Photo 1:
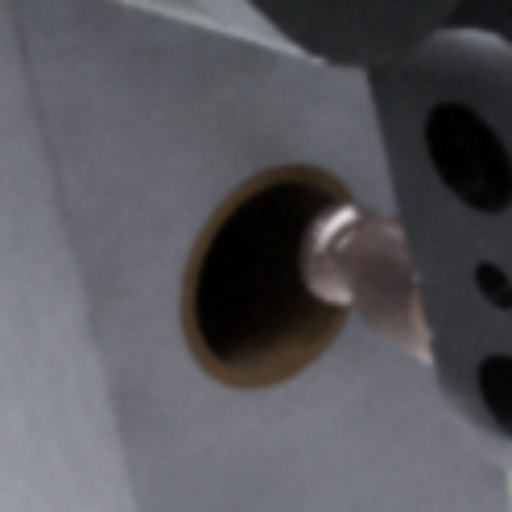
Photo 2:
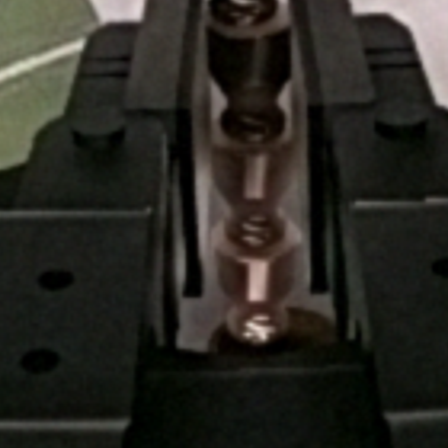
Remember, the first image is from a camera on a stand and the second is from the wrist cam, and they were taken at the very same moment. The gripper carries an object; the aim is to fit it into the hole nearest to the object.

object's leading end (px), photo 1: [335, 248]
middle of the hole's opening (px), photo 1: [277, 277]
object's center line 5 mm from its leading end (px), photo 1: [375, 263]
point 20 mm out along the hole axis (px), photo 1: [445, 353]
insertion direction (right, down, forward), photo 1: [-0.77, -0.27, 0.58]
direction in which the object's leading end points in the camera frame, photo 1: [-0.75, -0.23, 0.62]
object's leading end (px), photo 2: [258, 328]
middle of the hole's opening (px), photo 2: [277, 345]
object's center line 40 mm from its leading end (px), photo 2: [248, 71]
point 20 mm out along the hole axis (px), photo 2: [271, 225]
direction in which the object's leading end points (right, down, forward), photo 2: [0.02, 0.94, 0.34]
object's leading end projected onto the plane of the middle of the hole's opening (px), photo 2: [260, 359]
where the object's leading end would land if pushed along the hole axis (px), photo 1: [291, 230]

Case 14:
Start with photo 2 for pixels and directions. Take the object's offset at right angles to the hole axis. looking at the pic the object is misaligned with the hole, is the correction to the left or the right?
to the right

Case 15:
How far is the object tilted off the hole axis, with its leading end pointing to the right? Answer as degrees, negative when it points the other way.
-0.7

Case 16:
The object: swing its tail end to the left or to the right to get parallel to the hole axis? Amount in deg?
left, 0.7°

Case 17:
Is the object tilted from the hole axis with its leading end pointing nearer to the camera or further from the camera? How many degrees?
further, 3.3°

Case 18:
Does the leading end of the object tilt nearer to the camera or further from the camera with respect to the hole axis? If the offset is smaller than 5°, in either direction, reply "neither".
neither

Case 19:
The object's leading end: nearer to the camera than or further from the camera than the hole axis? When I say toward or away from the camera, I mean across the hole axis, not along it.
nearer

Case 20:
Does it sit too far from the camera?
No.
